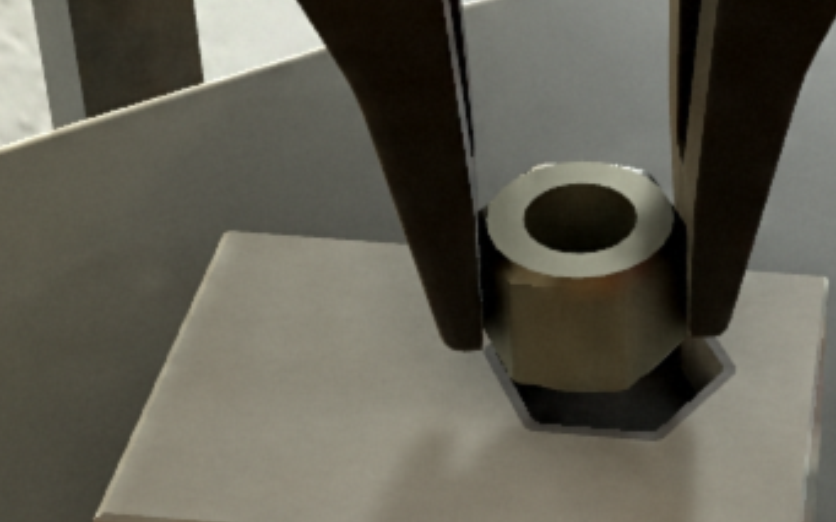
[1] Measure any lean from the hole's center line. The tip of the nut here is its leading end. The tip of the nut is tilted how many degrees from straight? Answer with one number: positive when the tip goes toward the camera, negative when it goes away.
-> -1.6°
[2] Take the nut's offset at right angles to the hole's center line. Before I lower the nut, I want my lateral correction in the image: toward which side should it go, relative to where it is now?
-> The right.
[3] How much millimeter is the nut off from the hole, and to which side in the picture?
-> 2.3 mm to the left
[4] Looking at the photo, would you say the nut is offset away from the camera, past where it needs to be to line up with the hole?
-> No
